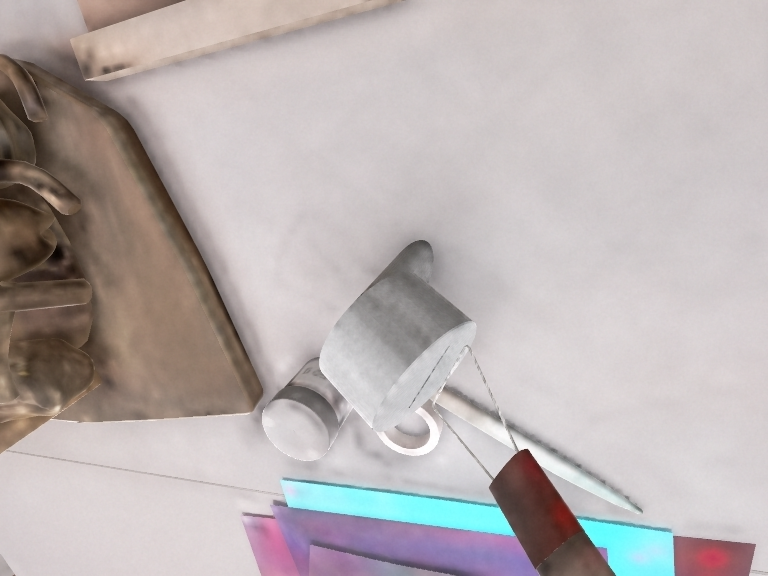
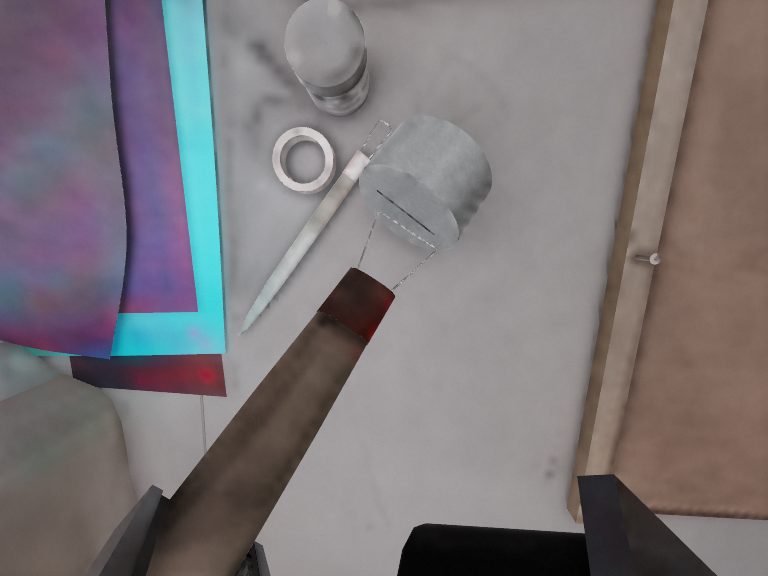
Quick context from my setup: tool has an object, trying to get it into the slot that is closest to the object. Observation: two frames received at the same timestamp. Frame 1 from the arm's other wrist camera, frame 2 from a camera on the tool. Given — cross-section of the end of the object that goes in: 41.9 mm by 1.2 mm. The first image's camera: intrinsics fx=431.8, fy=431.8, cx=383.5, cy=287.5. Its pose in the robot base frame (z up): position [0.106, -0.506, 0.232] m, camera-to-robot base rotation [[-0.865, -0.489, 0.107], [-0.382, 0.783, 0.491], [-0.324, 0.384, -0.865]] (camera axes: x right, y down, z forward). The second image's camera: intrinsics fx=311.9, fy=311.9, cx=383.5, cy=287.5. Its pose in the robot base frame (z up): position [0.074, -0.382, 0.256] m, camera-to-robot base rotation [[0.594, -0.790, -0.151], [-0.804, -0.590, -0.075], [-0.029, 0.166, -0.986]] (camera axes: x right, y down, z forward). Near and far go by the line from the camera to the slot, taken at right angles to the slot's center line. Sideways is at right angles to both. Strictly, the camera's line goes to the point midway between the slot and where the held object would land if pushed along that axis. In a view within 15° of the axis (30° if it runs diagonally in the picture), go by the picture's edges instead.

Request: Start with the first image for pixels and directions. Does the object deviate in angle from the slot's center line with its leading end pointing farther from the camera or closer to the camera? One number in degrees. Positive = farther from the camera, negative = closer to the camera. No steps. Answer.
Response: 18.8
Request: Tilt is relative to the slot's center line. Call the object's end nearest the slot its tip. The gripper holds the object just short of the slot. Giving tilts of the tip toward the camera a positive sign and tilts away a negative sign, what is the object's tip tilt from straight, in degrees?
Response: -18.8°
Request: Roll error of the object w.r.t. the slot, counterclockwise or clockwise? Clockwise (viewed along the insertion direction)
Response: counterclockwise
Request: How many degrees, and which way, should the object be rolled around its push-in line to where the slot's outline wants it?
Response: 5.5° clockwise.
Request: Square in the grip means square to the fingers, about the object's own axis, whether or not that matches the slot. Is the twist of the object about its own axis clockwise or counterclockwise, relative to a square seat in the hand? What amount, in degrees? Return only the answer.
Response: counterclockwise, 17.3°
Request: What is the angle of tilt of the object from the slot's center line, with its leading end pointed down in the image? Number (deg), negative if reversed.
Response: -13.1
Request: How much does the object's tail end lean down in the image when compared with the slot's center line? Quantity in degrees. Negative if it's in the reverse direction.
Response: 13.1
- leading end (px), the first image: (447, 375)
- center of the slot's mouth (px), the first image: (427, 378)
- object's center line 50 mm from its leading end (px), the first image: (510, 473)
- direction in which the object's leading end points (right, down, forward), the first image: [-0.38, -0.61, 0.70]
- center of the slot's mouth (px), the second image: (406, 212)
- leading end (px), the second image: (408, 229)
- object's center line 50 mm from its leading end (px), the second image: (370, 285)
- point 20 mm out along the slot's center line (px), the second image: (387, 238)
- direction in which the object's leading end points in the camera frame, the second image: [0.43, -0.68, 0.60]
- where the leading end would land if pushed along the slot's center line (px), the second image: (414, 222)
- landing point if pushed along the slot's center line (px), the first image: (438, 366)
